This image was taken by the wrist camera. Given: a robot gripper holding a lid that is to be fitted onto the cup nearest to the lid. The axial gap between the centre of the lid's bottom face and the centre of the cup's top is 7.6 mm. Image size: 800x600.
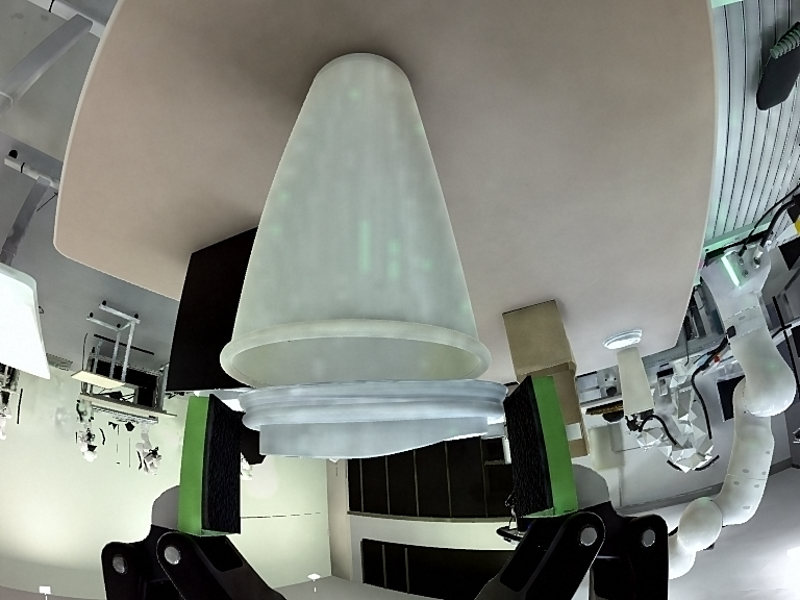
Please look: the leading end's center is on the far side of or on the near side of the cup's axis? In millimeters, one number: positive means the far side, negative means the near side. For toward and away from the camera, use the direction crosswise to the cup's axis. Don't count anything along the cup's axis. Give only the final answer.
+7.6
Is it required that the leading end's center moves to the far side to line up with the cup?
no
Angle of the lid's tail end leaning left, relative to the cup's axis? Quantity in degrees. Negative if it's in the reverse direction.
-1
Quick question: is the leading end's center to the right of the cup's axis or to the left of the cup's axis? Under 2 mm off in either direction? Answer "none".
right
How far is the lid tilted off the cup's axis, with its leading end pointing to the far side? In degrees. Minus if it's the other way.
-1
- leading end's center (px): [373, 405]
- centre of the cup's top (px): [356, 379]
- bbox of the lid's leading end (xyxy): [237, 378, 508, 418]
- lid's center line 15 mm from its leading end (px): [375, 447]
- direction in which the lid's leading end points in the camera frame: [-0.06, -0.91, 0.41]
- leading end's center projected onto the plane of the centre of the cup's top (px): [372, 384]
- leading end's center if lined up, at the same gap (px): [356, 401]
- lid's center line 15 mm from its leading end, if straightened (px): [374, 447]
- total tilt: 2°
